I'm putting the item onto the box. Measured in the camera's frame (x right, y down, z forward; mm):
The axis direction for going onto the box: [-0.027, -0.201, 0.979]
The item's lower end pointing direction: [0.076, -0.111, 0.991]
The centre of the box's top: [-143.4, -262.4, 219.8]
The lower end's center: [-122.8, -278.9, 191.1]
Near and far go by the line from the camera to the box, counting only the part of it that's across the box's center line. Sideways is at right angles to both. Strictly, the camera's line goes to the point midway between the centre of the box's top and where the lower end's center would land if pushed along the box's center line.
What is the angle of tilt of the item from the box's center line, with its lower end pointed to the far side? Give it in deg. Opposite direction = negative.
-7.4
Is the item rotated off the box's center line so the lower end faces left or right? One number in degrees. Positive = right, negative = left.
2.6
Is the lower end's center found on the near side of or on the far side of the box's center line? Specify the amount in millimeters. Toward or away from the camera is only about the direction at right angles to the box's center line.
9.3 mm to the far side
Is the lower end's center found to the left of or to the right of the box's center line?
Right
